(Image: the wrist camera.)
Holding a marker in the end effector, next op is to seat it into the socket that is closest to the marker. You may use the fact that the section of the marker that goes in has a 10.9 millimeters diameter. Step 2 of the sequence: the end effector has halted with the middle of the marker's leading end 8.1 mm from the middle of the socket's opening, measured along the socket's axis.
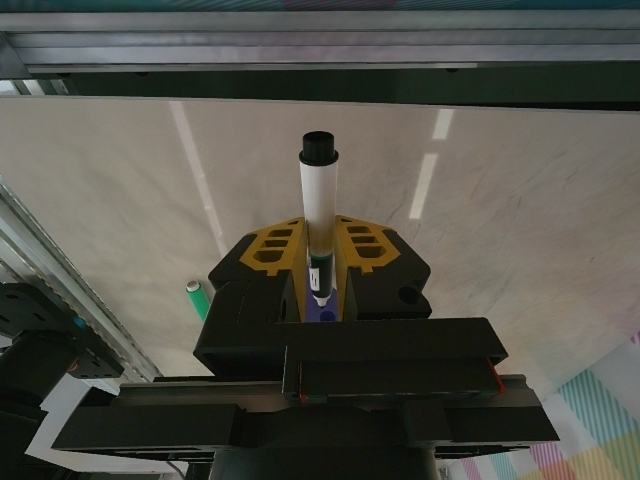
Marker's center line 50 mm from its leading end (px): (321, 268)
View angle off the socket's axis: 35 degrees

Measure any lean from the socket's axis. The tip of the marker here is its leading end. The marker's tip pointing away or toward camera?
away

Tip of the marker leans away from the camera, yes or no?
Yes
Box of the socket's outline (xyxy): [319, 311, 335, 325]

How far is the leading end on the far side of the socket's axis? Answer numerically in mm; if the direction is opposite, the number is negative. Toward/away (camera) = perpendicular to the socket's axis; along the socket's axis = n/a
3

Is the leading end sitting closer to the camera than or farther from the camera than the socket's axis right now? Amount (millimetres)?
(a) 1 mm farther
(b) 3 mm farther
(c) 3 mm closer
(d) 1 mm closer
b
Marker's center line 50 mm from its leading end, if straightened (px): (322, 260)
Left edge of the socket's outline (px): (319, 317)
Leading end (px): (322, 307)
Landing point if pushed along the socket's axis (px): (322, 314)
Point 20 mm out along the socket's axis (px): (328, 301)
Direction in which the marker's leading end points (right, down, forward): [0.02, 0.72, 0.69]
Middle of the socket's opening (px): (327, 317)
